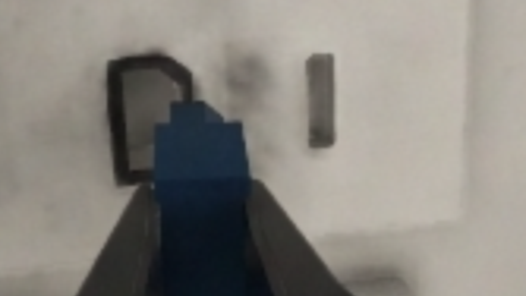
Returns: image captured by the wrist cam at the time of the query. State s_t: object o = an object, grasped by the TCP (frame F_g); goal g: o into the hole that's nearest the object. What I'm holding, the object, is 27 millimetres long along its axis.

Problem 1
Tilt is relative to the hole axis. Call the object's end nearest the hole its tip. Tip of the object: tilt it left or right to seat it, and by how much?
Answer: Left by 8°
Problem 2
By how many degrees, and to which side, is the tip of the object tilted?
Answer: 8° to the right
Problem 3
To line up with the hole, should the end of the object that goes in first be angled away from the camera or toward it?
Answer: away
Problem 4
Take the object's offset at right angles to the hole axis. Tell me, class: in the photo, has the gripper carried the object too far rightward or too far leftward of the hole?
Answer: It has carried it too far rightward.
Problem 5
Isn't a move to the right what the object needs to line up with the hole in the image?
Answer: No
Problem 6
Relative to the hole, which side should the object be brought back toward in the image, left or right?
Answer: Left
